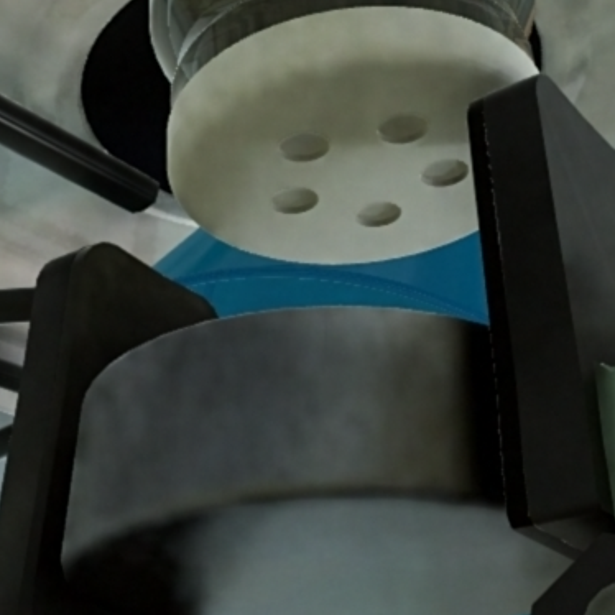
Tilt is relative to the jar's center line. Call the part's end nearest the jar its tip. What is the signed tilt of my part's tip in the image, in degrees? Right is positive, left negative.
5°
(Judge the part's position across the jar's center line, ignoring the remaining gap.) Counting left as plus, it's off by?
5.3 mm
